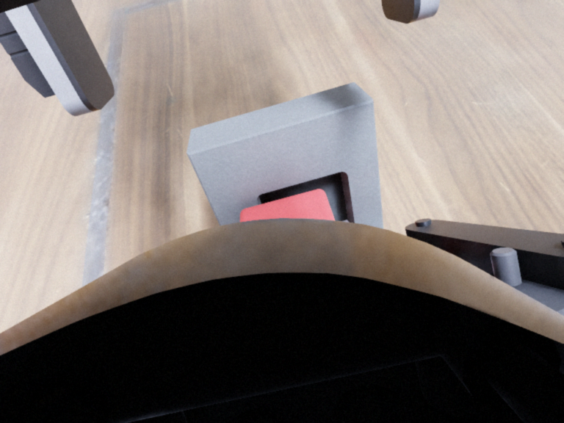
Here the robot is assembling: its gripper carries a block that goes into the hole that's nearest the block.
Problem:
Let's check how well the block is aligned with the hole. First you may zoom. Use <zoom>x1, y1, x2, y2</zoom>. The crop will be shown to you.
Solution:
<zoom>180, 130, 420, 370</zoom>
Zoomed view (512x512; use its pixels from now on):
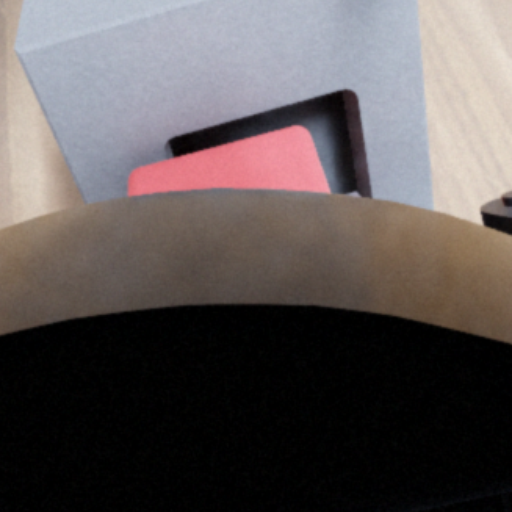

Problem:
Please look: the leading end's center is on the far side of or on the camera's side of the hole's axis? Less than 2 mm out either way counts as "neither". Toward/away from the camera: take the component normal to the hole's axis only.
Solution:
neither

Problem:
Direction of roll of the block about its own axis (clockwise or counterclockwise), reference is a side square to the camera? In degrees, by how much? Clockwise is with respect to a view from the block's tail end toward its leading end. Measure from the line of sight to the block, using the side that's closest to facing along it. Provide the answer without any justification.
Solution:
7° counterclockwise

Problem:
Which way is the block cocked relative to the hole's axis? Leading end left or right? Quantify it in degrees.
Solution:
3° right

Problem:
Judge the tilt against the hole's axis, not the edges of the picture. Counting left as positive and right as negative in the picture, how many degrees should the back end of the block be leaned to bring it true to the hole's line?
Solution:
-3°
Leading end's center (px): [236, 211]
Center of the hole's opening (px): [276, 190]
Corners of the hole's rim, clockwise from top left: [160, 140], [356, 85], [377, 232], [209, 279]
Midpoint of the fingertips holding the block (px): [248, 269]
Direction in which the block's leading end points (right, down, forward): [-0.08, -0.57, 0.81]
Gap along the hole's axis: 2.7 mm
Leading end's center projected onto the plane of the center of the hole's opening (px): [235, 204]
